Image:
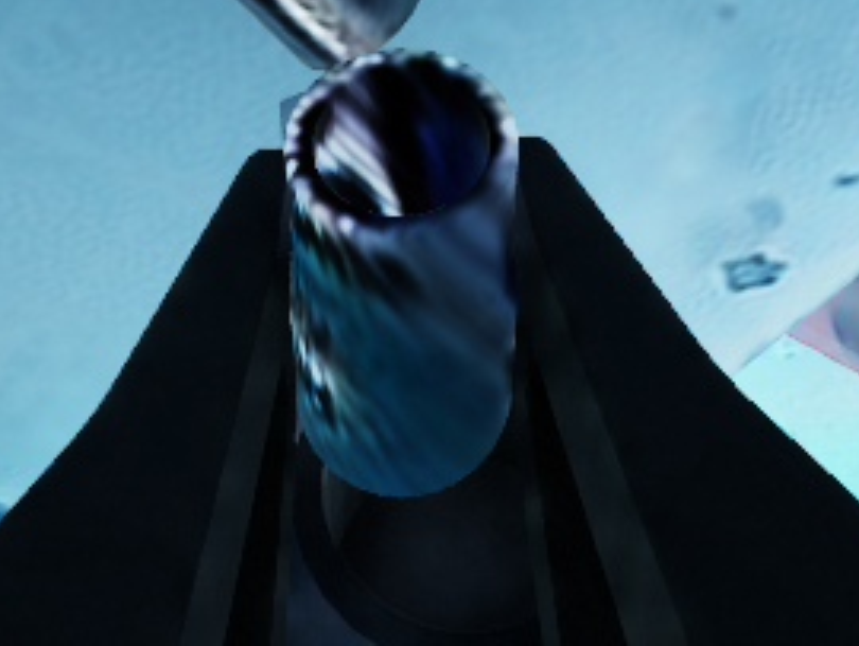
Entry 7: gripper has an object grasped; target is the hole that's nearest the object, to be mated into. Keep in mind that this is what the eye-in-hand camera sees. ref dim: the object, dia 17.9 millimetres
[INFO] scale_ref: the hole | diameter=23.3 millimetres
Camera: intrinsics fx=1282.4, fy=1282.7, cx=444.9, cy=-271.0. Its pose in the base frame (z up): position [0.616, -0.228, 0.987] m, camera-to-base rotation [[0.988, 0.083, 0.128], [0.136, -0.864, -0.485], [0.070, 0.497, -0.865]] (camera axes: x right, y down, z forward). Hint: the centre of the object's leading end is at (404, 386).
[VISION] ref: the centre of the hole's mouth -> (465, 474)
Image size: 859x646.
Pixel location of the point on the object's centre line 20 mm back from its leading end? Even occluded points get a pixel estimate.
(402, 243)
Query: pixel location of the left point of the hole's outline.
(321, 473)
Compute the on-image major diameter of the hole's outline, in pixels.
293
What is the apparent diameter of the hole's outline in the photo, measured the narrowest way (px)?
285
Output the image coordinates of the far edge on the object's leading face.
(407, 287)
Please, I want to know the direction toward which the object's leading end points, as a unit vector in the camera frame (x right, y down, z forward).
[-0.01, 0.83, 0.56]
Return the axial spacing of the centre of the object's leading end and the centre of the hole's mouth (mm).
3.0
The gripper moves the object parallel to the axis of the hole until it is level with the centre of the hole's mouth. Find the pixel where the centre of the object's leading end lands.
(404, 407)
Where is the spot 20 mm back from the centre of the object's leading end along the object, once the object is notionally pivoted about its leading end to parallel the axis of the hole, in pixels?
(402, 225)
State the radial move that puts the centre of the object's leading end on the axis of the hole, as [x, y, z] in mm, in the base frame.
[4.7, 0.6, 6.0]
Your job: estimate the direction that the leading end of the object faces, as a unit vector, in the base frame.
[0.13, -0.99, -0.08]
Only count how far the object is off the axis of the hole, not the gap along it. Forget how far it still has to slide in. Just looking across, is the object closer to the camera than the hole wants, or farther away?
farther away
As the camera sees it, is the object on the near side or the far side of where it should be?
the far side
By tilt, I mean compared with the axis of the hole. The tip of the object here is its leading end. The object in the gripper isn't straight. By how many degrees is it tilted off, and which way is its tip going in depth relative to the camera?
4°, tip away from the camera
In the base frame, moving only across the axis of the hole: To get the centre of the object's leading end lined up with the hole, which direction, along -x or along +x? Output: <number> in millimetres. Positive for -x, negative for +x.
-4.7
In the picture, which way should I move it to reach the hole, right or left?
right
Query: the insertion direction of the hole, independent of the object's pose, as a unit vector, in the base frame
[0.13, -0.99, 0.00]
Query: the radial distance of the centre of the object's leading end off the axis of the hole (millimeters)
7.6
